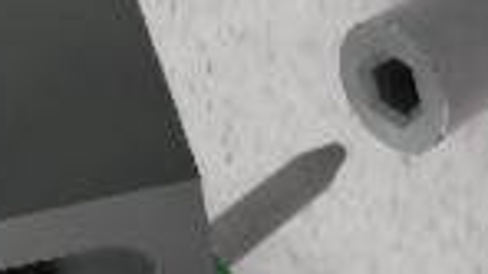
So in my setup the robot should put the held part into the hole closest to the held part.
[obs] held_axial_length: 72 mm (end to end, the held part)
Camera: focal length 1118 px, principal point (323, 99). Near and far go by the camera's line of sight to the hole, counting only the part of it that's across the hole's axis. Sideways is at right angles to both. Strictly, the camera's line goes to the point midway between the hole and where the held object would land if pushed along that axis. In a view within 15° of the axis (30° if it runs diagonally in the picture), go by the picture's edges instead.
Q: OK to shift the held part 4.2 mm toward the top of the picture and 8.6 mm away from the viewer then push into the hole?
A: Not yet. That move goes the wrong way. Swing the held part's back end 5 degrees toward the top of the picture and 3 degrees away from the viewer, pivoting on its leading end. Shift the held part 4.2 mm toward the top of the picture and 8.6 mm toward the viewer. Then guide it straight in.
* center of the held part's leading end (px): (340, 150)
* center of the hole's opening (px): (389, 88)
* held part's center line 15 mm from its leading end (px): (275, 201)
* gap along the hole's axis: 7.5 mm
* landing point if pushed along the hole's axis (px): (373, 129)
